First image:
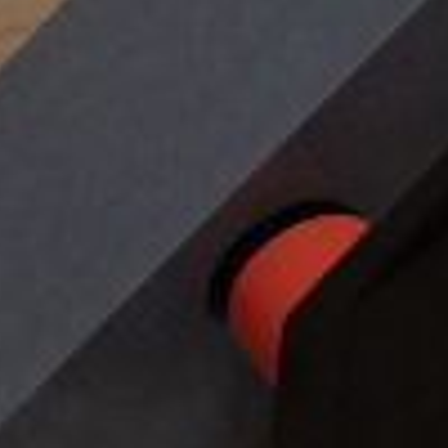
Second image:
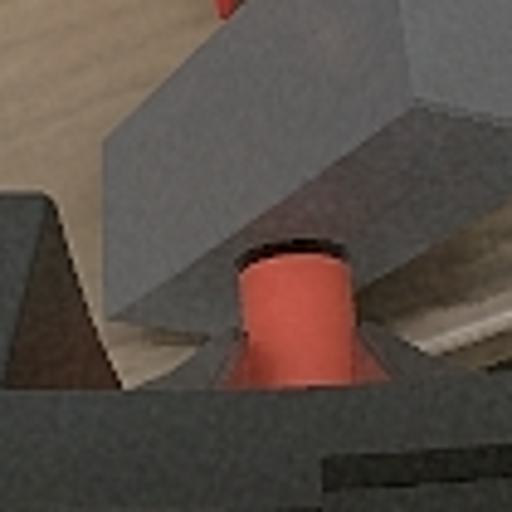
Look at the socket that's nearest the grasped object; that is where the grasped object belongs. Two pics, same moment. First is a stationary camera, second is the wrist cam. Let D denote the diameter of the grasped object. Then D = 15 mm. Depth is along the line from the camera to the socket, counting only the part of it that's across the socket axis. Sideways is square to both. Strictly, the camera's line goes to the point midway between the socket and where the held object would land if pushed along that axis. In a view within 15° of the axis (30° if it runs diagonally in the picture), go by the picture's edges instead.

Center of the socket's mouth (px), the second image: [293, 260]
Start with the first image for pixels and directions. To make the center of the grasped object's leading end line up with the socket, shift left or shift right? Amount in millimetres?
Left, 0.6 mm
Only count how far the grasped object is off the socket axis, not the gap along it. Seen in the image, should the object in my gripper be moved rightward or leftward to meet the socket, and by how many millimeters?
Leftward, 0.6 mm
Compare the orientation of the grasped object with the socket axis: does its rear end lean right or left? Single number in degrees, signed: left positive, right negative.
0.7
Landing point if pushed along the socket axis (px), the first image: [291, 263]
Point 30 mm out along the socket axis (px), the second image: [314, 468]
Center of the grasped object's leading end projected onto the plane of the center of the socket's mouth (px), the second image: [293, 258]
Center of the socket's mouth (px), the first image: [287, 270]
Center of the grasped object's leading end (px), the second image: [294, 272]
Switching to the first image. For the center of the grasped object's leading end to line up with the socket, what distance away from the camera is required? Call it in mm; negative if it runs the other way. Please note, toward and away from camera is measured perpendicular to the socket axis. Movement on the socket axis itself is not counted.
0.6
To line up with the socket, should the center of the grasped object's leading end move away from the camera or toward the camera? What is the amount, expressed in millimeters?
Away, 0.6 mm
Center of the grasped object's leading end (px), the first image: [303, 279]
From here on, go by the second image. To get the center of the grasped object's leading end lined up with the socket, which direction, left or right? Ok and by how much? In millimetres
0.0 mm
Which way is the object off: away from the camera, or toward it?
toward
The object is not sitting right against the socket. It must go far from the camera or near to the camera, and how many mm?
Far from the camera, by 0.9 mm.
